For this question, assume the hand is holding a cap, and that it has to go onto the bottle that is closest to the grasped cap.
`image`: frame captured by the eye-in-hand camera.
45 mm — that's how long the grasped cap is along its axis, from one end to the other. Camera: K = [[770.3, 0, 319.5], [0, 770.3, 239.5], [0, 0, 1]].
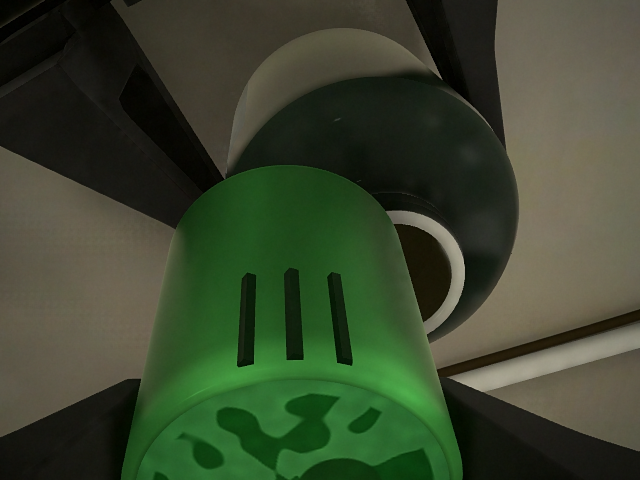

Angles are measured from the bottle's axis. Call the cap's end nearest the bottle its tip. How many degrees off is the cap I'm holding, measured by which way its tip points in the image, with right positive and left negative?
2.4°
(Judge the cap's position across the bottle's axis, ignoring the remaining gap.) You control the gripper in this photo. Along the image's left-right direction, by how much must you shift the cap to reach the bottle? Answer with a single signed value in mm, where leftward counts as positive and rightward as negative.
-17 mm
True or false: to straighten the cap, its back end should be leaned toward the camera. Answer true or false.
true
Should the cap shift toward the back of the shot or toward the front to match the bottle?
Toward the back
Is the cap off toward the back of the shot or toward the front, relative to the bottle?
Toward the front
